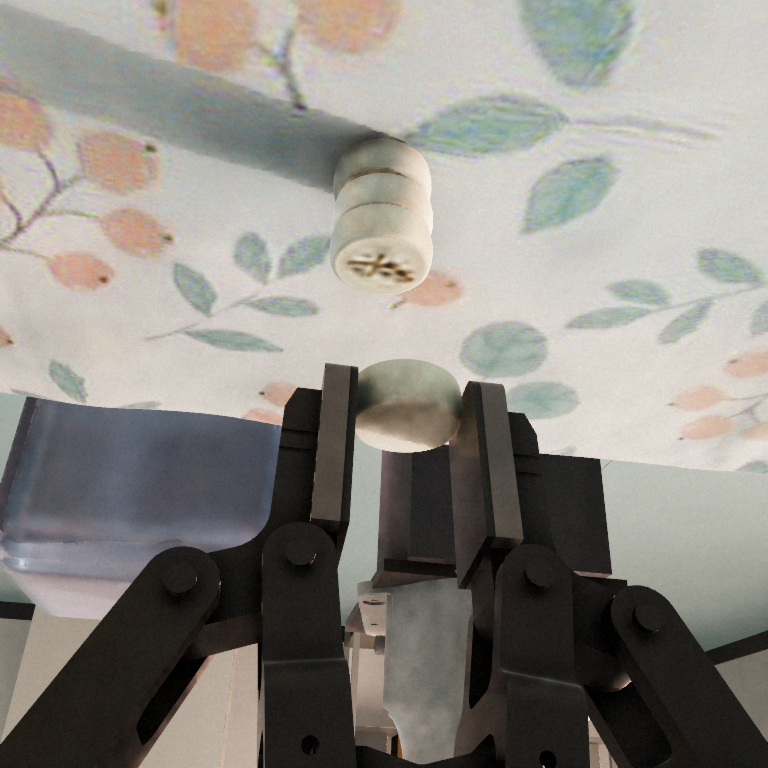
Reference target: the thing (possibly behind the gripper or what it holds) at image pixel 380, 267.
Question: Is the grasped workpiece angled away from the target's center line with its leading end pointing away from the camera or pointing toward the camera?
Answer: away
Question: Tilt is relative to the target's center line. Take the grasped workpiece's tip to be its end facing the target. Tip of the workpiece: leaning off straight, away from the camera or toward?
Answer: Away
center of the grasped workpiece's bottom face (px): (404, 387)
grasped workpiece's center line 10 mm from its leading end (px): (404, 427)
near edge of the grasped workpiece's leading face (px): (407, 355)
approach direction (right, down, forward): [0.04, -0.87, 0.49]
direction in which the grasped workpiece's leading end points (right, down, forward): [0.03, -0.83, 0.55]
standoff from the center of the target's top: 0.0323 m
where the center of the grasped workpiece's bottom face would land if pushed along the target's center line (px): (408, 269)
